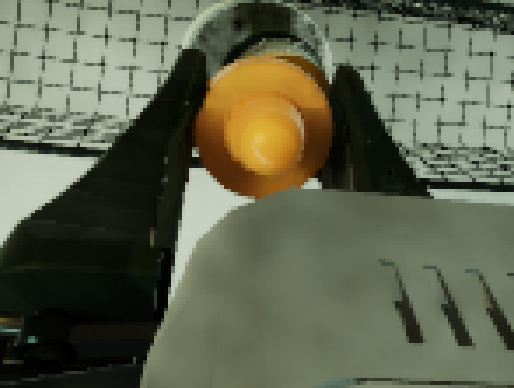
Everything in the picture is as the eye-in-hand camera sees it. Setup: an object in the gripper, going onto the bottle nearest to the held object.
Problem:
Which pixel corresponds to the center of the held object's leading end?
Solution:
(261, 122)
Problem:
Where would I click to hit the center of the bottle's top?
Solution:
(286, 100)
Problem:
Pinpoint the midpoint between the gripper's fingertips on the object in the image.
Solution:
(265, 86)
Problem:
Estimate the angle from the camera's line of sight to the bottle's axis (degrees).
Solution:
12
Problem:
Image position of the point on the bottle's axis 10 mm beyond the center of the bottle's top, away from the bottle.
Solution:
(292, 105)
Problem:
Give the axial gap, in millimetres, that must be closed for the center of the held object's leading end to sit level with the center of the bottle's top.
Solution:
Can't tell exactly from nearly end-on: roughly 7 to 29 mm. A look from the side would settle it.
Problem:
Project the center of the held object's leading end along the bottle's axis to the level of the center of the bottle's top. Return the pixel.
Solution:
(250, 106)
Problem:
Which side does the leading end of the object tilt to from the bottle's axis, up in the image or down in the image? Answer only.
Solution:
Down
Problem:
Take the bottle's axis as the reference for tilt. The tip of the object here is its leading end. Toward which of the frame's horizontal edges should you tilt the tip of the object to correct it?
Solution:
Toward the top edge
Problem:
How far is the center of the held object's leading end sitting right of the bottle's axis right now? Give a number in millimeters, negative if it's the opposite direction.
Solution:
-9.9
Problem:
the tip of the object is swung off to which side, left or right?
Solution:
right
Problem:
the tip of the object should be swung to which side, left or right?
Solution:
left
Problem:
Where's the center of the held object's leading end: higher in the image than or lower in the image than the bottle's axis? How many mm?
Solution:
1.4 mm lower
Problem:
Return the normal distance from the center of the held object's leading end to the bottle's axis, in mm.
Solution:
10.0
